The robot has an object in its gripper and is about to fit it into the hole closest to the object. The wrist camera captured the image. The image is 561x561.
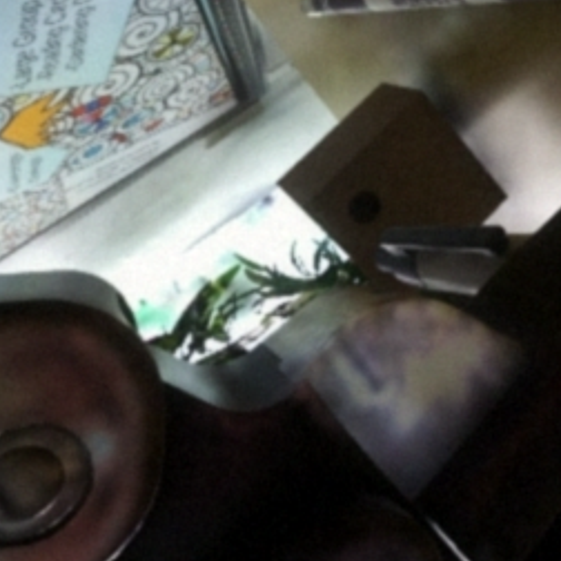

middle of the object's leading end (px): (386, 256)
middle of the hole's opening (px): (364, 207)
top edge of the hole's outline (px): (364, 190)
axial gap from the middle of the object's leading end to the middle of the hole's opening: 34 mm
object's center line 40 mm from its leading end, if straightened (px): (479, 337)
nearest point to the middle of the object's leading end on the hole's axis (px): (417, 246)
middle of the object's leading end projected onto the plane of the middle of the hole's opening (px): (338, 215)
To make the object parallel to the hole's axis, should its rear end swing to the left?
yes
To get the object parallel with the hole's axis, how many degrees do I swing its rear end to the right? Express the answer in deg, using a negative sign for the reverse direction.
-4
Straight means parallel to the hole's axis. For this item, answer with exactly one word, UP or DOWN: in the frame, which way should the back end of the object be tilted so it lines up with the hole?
DOWN
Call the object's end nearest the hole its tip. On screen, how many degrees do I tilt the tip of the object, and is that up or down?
15°, up
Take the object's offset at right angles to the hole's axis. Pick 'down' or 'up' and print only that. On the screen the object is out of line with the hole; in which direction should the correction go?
up
